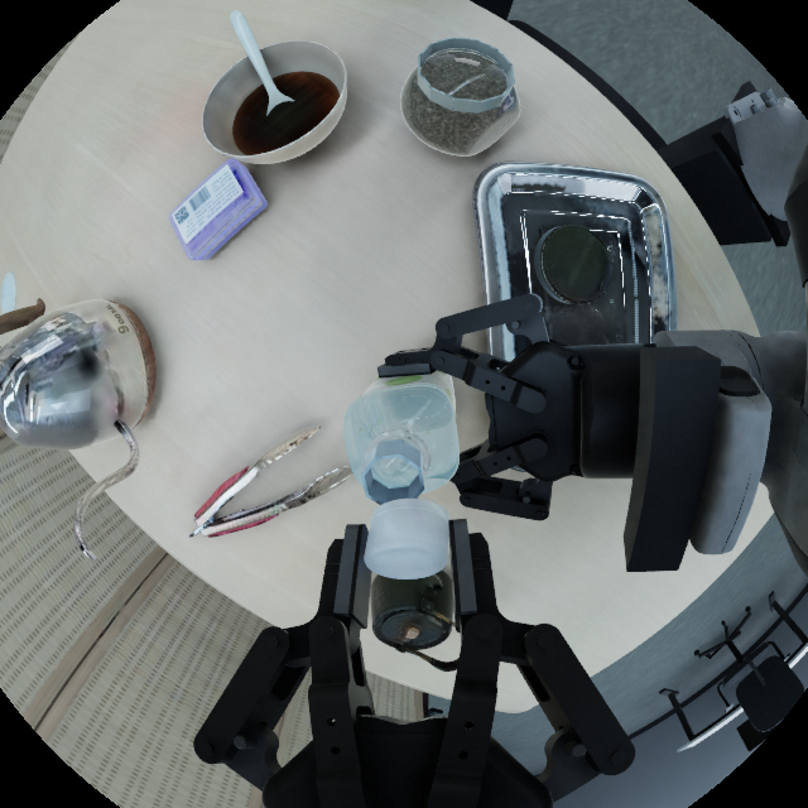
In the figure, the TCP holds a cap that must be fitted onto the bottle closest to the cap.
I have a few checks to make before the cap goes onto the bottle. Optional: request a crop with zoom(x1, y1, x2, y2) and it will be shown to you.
zoom(300, 410, 500, 610)
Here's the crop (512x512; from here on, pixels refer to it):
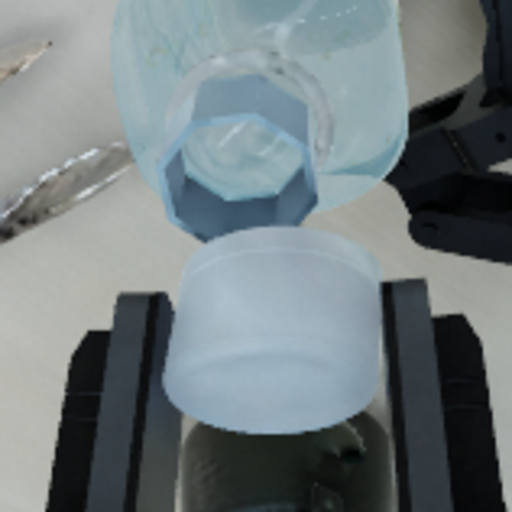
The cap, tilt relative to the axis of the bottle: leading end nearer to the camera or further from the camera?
Nearer
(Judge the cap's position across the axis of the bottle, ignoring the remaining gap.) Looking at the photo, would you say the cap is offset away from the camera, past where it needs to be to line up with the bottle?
Yes
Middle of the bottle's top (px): [237, 185]
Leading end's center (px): [282, 283]
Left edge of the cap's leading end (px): [180, 278]
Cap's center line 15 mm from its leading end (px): [281, 366]
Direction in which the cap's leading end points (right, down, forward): [0.02, -0.62, 0.79]
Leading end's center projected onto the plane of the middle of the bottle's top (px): [283, 241]
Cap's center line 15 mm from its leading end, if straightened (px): [280, 343]
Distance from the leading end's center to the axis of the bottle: 13 mm
